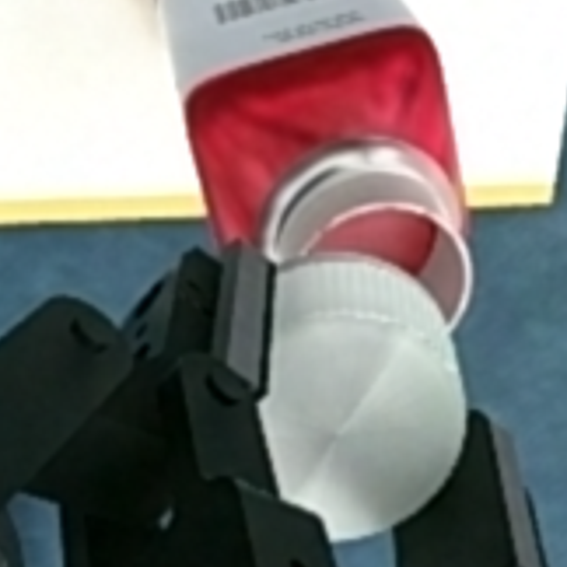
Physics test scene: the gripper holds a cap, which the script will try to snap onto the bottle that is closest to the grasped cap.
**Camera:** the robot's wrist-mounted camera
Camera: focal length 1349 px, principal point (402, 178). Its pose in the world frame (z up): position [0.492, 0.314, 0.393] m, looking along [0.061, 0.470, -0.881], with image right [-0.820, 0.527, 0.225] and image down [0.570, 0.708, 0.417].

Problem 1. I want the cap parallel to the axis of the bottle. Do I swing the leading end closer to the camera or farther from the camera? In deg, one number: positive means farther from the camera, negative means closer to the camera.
-5

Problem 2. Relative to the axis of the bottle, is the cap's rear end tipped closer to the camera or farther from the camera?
closer

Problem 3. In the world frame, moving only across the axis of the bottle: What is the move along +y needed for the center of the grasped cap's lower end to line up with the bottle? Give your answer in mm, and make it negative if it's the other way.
8.8

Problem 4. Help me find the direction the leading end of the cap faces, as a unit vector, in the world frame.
[-0.05, 0.10, -0.99]

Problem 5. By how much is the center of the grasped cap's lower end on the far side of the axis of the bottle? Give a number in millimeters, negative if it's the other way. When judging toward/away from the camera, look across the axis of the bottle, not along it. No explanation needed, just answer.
-5.4

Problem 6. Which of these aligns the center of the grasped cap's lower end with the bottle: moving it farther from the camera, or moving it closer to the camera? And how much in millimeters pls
5.4 mm farther

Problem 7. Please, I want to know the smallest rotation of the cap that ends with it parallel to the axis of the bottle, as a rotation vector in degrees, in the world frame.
[-6, -3, 0]

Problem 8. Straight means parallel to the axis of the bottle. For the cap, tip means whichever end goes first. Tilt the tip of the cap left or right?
Left
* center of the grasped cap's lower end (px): (328, 366)
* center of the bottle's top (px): (381, 289)
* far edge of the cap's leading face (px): (366, 466)
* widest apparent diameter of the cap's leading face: 250 px
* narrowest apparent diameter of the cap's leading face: 220 px
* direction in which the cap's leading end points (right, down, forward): [-0.13, -0.37, 0.92]
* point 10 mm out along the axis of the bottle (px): (393, 317)
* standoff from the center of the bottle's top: 24.6 mm
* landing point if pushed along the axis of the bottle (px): (303, 291)
